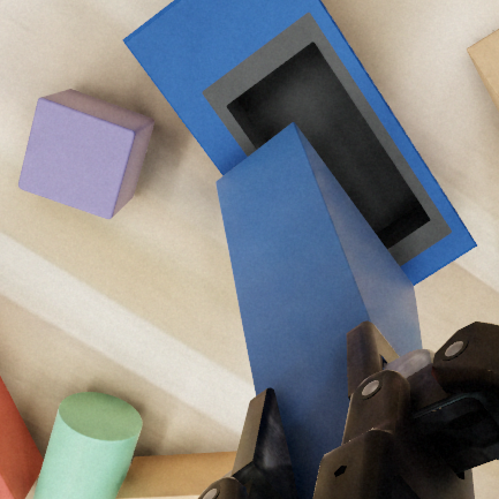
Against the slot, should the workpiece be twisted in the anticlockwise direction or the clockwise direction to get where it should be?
clockwise
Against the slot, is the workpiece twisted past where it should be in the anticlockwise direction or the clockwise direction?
anticlockwise
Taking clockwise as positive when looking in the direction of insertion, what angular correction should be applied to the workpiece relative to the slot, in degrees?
2°
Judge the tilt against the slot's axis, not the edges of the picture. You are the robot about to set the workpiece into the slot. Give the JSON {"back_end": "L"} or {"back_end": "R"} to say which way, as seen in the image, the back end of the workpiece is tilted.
{"back_end": "L"}
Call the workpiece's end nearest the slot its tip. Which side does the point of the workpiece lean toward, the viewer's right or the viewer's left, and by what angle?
The viewer's right, 3°
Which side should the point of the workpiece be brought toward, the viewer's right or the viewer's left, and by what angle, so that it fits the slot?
The viewer's left, 3°
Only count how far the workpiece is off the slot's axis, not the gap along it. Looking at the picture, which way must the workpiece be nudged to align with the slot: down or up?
Up
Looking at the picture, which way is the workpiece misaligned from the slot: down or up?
Down
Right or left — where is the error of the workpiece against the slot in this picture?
Left
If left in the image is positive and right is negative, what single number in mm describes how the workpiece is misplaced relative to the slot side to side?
+5.5 mm
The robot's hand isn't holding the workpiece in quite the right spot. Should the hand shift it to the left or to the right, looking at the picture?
It should shift it to the right.
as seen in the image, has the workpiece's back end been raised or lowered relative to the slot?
it's been raised.
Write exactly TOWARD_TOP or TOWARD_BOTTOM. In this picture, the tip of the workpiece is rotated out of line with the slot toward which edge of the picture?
TOWARD_BOTTOM
